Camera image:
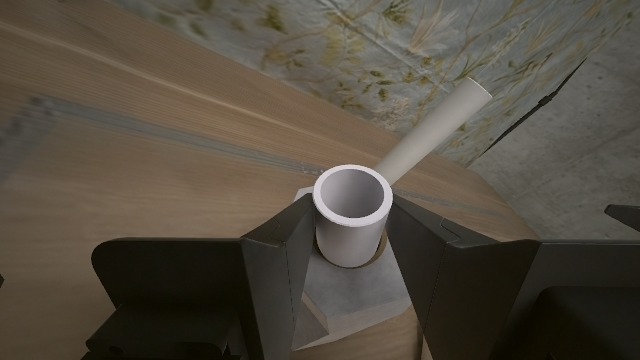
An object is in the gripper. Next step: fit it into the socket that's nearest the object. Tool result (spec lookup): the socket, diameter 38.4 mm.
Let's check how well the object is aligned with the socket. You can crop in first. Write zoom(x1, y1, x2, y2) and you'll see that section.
zoom(310, 170, 460, 320)
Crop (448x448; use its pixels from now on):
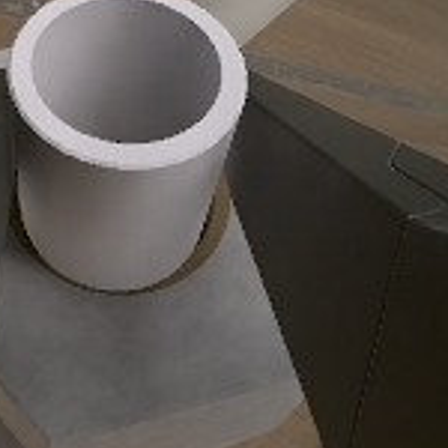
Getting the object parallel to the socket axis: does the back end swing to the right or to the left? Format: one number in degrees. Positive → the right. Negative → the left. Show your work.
Leading end at (110, 201)
30 mm back along its center line: (120, 107)
If it were straight, that would be at (116, 107)
The difference has a component of 4.1 px to the right
At about 6.58 px/mm, that's 4.1 / 6.58 = 0.6 mm
Its back end leans asin(0.6 / 30) = 1° that way, so its leading end points to the left
Final answer: -1
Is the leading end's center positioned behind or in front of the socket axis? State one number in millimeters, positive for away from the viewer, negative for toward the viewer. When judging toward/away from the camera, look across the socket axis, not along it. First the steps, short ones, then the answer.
Leading end at (110, 201), socket at (114, 181)
Gap along the axis ≈ 2.6 mm
Pushed straight in, it lands at (110, 208)
Its miss has a component of 26.8 px toward the viewer
Scale that way ≈ 4.69 px/mm
Offset = 26.8 / 4.69 = 5.7 mm
Final answer: -5.7
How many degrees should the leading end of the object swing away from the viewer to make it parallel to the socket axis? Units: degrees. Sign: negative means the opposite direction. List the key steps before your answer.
If it were straight, the object would be seen about 28° from end-on
It's seen about 28° from end-on
Its back end leans 28 - 28 = 0°
Final answer: 0
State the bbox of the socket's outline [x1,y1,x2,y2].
[16, 102, 215, 279]
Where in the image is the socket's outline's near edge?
(108, 278)
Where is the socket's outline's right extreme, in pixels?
(216, 191)
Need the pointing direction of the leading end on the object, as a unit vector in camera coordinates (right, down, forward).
[0.04, 0.67, 0.74]
